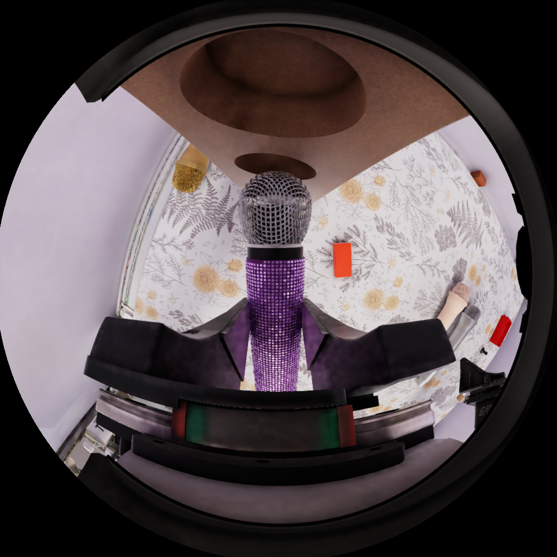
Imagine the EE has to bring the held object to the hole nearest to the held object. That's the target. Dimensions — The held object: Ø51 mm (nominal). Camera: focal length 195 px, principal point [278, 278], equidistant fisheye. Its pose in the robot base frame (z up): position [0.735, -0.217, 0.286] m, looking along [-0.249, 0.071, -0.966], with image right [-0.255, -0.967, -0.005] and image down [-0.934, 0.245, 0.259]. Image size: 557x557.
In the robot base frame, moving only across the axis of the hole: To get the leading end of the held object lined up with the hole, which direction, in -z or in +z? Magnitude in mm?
Hard to tell from this view: somewhere between 6.0 mm +z and 16.0 mm +z. I'd look again from closer, or from another side.
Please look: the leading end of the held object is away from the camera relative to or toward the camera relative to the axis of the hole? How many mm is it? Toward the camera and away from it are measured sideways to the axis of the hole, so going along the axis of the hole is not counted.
Unclear from this view: somewhere between 2.0 mm away and 12.0 mm away. A closer look or another angle would help.
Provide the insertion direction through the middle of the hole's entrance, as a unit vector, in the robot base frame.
[0.91, -0.41, 0.00]
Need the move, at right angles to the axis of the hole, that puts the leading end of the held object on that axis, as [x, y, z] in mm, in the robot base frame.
[0.0, -0.1, 7.8]
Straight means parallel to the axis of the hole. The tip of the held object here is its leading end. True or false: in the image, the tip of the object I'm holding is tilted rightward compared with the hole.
False
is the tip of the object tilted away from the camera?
yes
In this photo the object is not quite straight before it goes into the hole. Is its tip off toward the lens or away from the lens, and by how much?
Away from the lens, 2°
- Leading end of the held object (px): [275, 172]
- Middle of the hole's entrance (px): [275, 168]
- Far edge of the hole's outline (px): [273, 177]
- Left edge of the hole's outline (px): [234, 163]
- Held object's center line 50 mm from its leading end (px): [275, 241]
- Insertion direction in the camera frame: [0.16, -0.95, -0.26]
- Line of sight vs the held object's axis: 72°
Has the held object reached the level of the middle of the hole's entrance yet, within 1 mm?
Yes
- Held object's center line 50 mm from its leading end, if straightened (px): [263, 240]
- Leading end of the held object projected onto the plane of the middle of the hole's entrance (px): [275, 171]
